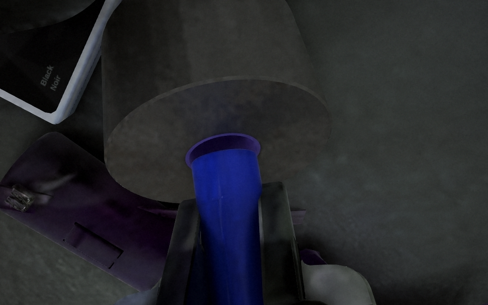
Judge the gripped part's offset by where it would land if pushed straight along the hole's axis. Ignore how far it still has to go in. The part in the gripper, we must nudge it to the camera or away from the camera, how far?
Away from the camera, 8.9 mm.
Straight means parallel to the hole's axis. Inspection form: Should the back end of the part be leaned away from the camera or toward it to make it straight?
The back end should be leaned 13° toward the camera.
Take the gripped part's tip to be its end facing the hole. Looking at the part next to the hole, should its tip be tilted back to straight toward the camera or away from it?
Its tip should be tilted back away from the camera.
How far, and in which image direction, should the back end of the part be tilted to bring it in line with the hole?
3° to the right
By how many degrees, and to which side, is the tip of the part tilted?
3° to the right
